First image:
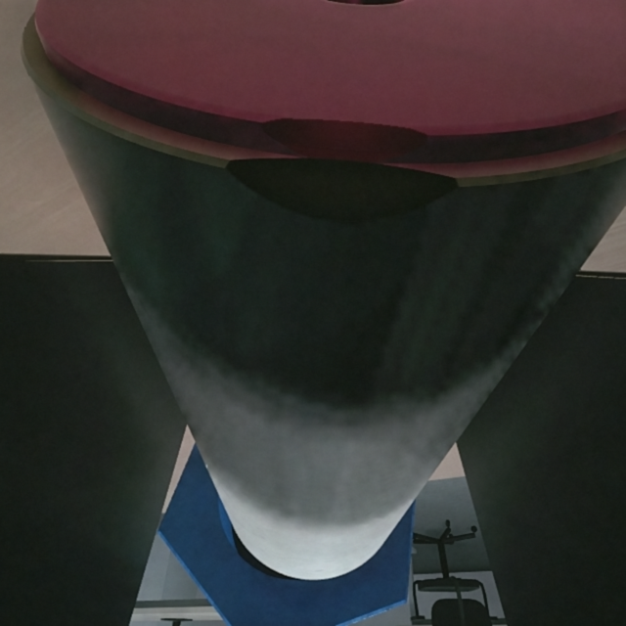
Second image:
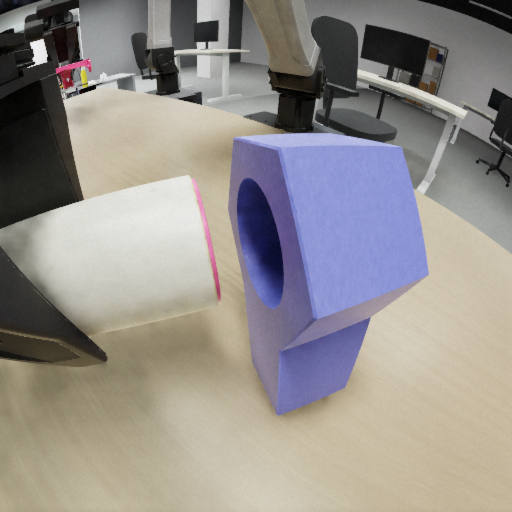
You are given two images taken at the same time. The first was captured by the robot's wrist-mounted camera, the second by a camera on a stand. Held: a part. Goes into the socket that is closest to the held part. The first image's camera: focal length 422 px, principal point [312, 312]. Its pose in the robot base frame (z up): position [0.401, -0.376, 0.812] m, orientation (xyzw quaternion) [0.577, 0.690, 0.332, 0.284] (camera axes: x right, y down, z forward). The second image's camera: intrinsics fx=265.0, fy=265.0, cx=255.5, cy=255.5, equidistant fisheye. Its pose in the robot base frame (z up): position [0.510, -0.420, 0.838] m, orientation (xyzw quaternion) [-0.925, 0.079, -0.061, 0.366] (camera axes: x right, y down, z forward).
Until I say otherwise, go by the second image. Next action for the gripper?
Shift the part 4.6 mm toward the bottom of the picture and 1.5 mm toward the viewer. Then push it straight in.

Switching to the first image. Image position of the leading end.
[312, 480]

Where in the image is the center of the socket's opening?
[296, 489]

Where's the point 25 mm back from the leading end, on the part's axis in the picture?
[316, 439]

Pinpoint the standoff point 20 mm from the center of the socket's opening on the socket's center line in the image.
[295, 465]

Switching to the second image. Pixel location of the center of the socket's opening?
[255, 244]

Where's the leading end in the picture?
[205, 240]

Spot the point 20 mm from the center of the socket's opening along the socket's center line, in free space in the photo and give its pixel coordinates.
[196, 256]

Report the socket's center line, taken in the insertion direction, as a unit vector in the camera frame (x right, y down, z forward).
[0.94, -0.21, 0.27]

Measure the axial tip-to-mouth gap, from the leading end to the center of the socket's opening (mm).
15.9

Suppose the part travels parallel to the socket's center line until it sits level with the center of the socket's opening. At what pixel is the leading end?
[252, 230]

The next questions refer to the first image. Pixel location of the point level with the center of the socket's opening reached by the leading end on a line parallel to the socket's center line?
[311, 497]

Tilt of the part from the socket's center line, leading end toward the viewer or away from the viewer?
toward

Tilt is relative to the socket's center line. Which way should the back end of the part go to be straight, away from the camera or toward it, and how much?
Toward the camera, 2 degrees.

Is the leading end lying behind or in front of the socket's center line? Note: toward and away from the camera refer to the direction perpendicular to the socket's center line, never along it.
in front

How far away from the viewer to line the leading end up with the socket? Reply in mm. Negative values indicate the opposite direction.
2.2
